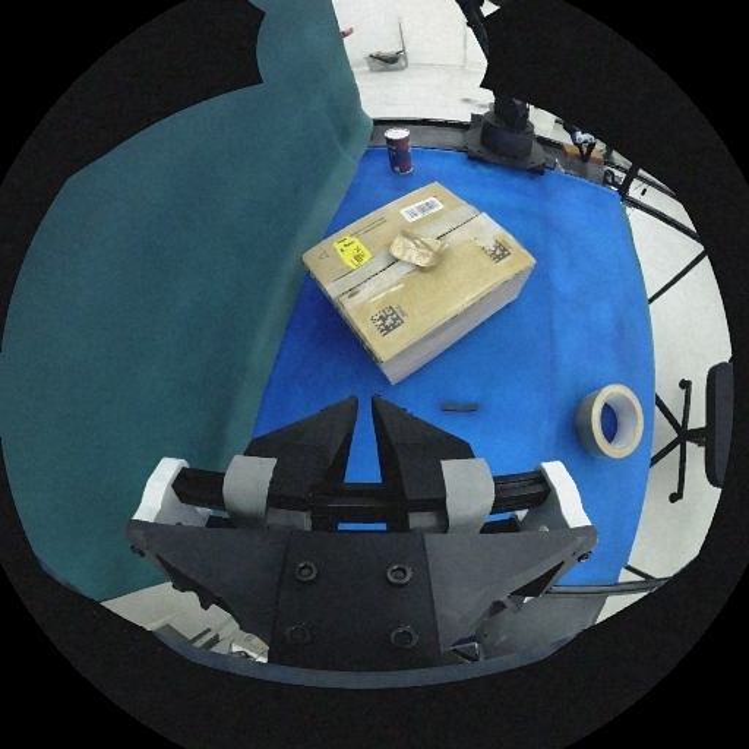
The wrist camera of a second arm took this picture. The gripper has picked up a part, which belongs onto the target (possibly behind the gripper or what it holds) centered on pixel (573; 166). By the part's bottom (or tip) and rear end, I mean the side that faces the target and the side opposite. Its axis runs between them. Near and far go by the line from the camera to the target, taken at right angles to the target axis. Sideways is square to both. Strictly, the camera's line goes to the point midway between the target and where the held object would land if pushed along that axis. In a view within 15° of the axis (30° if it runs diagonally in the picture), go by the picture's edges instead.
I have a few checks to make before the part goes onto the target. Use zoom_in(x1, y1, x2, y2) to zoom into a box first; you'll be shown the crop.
zoom_in(490, 90, 670, 270)
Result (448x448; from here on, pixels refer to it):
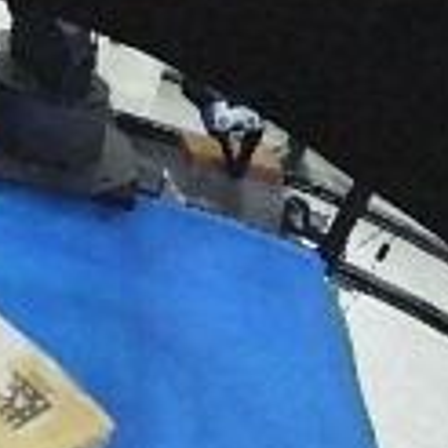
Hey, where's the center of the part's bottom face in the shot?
(229, 172)
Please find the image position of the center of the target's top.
(207, 187)
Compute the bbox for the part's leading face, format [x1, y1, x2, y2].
[179, 152, 281, 194]
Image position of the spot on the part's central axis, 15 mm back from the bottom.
(231, 160)
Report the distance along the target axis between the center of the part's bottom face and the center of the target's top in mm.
Hard to tell at this size: probably 0 to 63 mm. A closer look would help.
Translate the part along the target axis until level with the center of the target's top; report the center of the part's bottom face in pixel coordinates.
(220, 194)
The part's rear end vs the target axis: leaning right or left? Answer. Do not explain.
left
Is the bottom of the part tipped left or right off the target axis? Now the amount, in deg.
11 degrees right
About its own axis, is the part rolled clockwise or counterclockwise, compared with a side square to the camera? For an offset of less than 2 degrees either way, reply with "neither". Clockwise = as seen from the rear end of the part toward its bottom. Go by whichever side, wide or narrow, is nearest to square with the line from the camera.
counterclockwise
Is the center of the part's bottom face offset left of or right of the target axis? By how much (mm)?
Unclear from this view: somewhere between 10.0 mm right and 27.0 mm right. A closer look or another angle would help.
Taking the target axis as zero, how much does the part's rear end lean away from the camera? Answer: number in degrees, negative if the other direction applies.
+3
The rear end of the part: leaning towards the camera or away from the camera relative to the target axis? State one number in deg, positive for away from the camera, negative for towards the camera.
+3
